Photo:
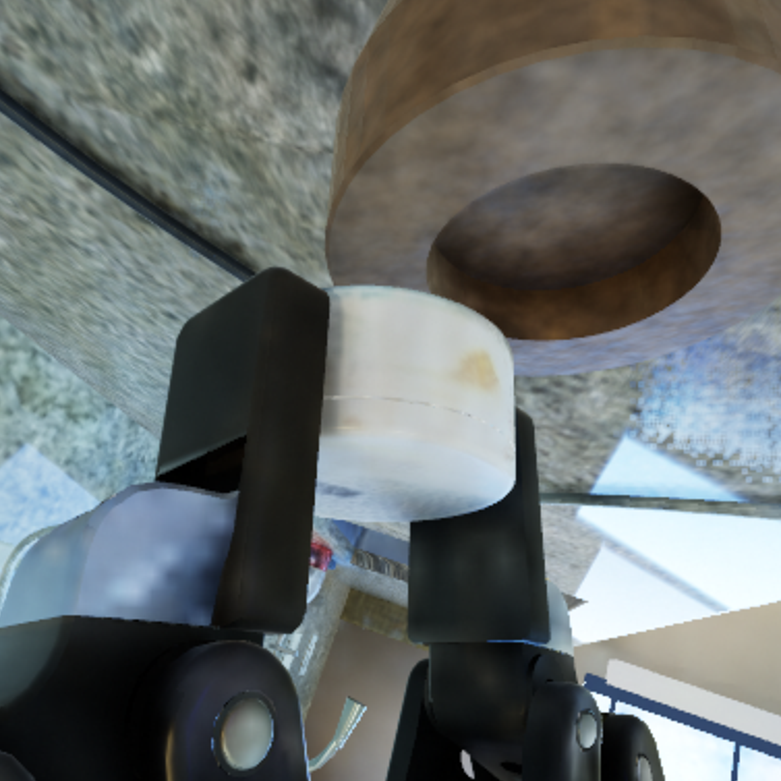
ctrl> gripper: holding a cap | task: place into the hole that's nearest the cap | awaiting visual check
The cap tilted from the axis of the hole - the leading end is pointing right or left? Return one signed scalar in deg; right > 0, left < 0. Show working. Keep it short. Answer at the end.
Leading end at (375, 366)
10 mm back along its center line: (372, 427)
If it were straight, that would be at (372, 427)
The difference has a component of 0.3 px right
At about 6.87 px/mm, that's 0.3 / 6.87 = 0.0 mm
Its back end leans asin(0.0 / 10) = 0° that way
Final answer: 0

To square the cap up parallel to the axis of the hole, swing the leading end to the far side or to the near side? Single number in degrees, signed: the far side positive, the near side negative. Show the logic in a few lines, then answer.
Leading end at (375, 366)
10 mm back along its center line: (372, 427)
If it were straight, that would be at (372, 427)
The difference has a component of 0.7 px to the near side
At about 2.8 px/mm, that's 0.7 / 2.8 = 0.2 mm
Its back end leans asin(0.2 / 10) = 1° that way, so its leading end points to the far side
Final answer: -1
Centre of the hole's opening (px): (565, 271)
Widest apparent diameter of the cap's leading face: 277 px
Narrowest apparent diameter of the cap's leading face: 135 px
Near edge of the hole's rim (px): (588, 163)
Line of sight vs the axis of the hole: 55°
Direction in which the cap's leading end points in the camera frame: [0.03, -0.90, 0.43]
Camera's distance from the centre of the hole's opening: 9.8 cm
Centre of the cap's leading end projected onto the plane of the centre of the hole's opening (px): (379, 278)
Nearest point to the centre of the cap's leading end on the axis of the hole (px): (574, 361)
